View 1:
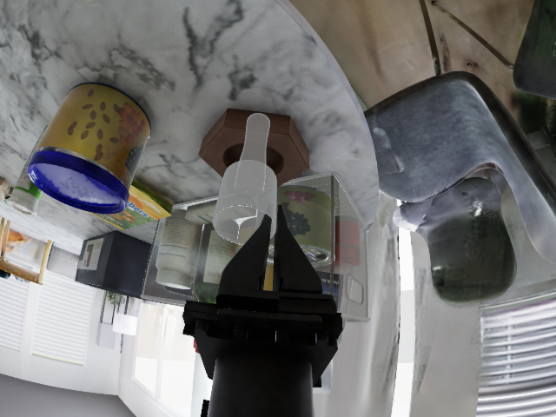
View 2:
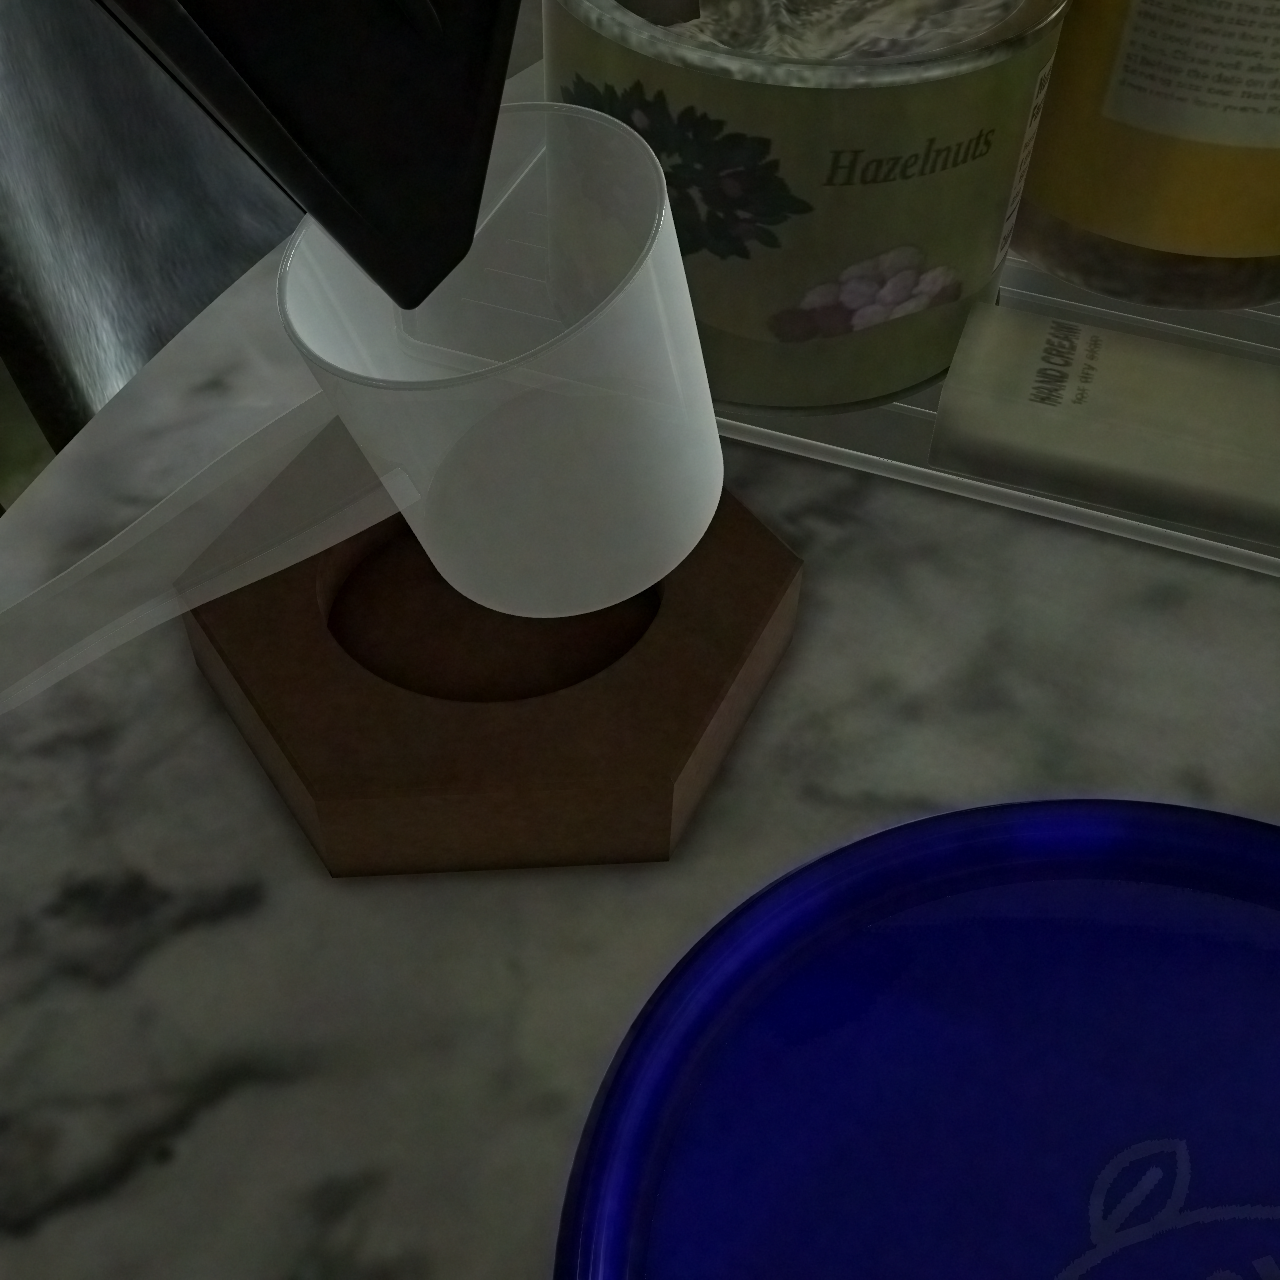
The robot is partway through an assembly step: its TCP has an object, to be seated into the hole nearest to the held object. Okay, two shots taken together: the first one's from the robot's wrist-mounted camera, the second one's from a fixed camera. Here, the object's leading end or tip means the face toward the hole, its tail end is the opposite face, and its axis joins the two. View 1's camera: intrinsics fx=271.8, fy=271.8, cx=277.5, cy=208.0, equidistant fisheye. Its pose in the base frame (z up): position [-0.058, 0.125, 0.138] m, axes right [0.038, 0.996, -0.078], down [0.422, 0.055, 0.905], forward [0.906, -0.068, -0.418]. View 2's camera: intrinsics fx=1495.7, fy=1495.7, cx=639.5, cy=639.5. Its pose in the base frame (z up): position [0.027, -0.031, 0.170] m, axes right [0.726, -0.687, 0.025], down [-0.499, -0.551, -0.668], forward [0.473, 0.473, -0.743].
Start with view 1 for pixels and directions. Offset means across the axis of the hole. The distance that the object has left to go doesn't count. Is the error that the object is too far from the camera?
Yes
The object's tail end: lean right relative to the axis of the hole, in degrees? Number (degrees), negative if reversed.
0
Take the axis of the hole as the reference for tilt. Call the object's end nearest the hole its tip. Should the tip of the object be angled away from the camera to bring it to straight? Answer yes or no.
no
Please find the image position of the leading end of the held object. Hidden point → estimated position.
[250, 179]
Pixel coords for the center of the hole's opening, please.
[253, 162]
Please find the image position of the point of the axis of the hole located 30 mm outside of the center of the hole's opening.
[248, 195]
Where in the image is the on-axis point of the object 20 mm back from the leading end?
[247, 197]
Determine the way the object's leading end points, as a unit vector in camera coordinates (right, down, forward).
[0.03, -0.76, 0.64]
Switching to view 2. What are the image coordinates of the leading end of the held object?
[572, 495]
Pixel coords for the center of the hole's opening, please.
[492, 569]
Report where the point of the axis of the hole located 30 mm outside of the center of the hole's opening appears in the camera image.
[481, 403]
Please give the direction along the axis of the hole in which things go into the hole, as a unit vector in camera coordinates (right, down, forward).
[-0.02, 0.67, 0.74]
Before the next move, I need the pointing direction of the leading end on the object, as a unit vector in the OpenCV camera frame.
[0.21, 0.54, 0.81]
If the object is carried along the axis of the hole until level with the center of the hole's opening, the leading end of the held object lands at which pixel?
[573, 538]
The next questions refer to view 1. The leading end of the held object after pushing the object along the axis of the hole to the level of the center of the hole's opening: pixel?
[251, 170]
